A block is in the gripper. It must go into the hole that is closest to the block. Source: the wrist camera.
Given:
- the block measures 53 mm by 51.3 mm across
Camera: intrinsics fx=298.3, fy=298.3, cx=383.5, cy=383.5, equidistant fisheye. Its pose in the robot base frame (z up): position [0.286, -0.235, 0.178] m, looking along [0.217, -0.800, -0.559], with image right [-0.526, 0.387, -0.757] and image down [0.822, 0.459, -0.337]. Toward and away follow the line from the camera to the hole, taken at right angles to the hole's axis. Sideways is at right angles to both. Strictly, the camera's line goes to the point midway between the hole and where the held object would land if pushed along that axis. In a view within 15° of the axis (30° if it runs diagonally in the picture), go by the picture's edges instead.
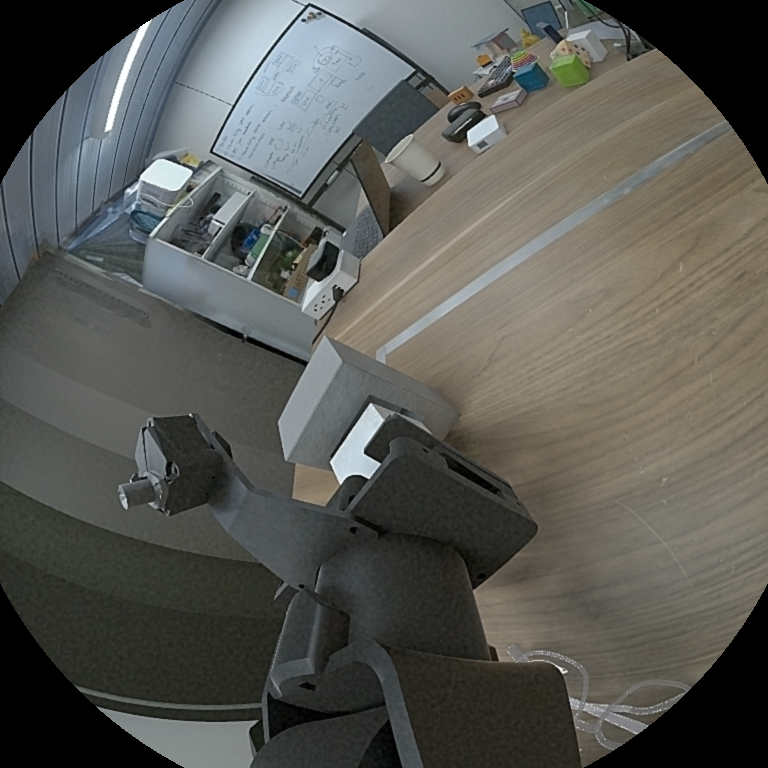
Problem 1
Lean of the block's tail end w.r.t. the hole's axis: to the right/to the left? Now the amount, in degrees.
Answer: 1.5° right

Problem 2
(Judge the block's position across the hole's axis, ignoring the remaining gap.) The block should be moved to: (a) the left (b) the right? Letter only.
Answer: b

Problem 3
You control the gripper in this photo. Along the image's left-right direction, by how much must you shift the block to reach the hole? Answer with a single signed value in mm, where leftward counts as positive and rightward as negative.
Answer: -2.9 mm

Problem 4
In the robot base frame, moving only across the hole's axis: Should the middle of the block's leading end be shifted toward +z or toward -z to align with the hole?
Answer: -z

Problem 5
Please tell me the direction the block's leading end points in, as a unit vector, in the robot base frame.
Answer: [-0.01, -1.00, 0.07]

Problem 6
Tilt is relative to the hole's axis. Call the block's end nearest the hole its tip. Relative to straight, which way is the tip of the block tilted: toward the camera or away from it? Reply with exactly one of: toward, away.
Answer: toward

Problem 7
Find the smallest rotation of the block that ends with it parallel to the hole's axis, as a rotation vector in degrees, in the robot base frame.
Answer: [4, 0, 1]

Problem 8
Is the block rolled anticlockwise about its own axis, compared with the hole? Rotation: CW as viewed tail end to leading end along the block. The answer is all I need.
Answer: No

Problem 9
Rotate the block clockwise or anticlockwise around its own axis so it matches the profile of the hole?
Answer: Anticlockwise

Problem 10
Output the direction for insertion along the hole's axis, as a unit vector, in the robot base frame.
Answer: [0.00, -1.00, 0.00]

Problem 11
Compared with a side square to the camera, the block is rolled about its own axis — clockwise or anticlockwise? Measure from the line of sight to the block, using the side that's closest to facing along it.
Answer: Anticlockwise

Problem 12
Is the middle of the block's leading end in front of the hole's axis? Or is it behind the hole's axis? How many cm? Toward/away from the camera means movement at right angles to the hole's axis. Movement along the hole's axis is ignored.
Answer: 0.46 cm in front

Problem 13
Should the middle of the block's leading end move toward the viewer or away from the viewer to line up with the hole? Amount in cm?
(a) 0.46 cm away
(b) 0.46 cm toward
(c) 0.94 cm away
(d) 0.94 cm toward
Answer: a
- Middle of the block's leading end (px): (376, 441)
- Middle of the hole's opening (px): (378, 436)
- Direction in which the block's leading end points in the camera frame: [-0.43, -0.49, 0.76]
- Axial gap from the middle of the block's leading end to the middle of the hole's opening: 0.79 cm
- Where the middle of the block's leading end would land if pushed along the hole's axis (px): (372, 435)
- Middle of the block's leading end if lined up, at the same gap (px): (382, 443)
